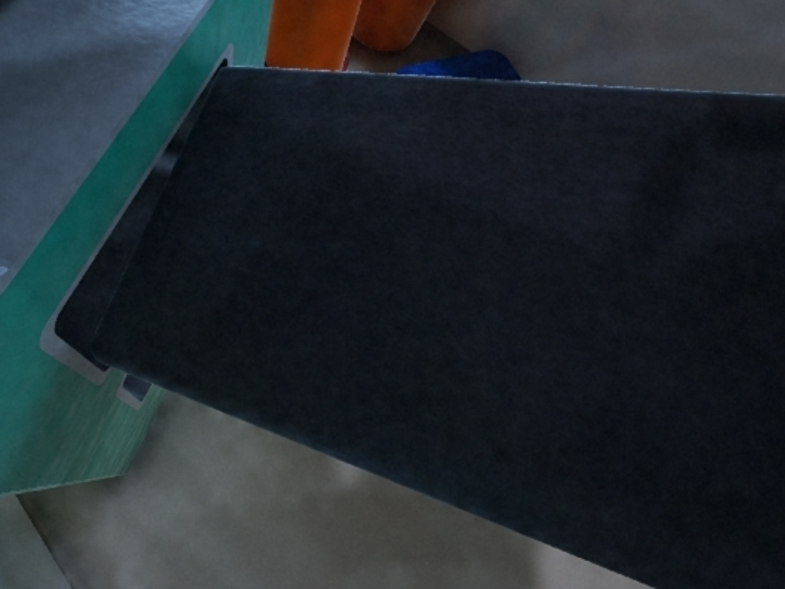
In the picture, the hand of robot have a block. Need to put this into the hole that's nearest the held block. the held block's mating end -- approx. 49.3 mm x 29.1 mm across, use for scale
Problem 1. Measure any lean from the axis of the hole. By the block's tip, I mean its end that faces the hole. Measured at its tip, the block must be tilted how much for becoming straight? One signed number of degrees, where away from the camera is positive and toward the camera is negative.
-16°

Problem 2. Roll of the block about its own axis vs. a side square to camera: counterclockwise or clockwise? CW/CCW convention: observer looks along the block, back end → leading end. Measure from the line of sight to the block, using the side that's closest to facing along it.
Clockwise

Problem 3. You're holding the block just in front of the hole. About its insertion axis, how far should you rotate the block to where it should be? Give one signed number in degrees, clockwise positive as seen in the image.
+8°

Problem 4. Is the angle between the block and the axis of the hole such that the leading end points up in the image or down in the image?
Down

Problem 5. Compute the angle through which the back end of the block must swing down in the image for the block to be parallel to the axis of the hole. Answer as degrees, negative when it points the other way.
8

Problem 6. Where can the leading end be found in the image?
(192, 231)

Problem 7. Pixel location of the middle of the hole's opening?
(165, 219)

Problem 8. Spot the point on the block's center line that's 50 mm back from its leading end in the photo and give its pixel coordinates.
(524, 308)

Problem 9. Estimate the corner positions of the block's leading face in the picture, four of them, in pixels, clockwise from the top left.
(215, 59), (259, 159), (171, 382), (77, 352)

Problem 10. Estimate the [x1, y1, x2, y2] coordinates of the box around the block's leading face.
[77, 59, 259, 382]

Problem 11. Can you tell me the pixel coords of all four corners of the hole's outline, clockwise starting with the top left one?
(228, 51), (224, 162), (106, 374), (48, 329)

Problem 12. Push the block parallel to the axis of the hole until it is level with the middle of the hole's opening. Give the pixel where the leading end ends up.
(165, 219)

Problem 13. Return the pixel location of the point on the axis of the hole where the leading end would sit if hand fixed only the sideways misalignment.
(192, 230)
